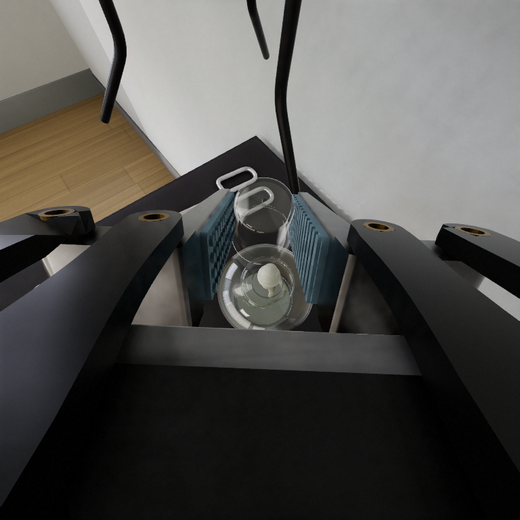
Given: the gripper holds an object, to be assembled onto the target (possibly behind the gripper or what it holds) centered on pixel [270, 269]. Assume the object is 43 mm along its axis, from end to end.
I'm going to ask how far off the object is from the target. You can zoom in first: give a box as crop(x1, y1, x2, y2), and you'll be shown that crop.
crop(210, 190, 320, 300)
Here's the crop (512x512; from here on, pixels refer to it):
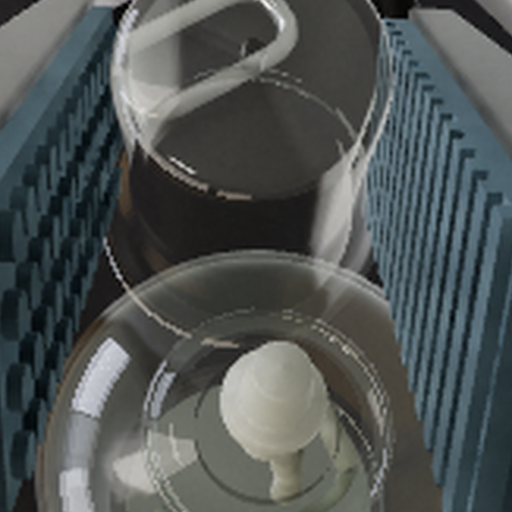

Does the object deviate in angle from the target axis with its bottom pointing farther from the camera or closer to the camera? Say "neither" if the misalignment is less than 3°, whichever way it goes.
Farther

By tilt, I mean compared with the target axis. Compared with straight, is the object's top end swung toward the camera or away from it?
The top end is swung toward the camera.

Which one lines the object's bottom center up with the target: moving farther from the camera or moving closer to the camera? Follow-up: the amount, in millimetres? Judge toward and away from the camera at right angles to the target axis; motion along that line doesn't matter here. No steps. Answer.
Closer, 7.2 mm

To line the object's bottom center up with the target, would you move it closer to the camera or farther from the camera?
Closer

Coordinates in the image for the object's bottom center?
[242, 210]

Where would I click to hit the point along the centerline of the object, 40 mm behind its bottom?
[252, 64]

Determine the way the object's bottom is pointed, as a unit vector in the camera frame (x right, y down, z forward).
[-0.01, 0.19, 0.98]

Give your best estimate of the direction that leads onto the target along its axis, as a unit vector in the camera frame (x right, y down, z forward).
[-0.03, 0.35, 0.94]

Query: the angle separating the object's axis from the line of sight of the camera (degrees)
18°

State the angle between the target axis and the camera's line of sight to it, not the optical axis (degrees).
19°

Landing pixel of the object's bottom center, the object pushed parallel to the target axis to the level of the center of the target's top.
[232, 314]
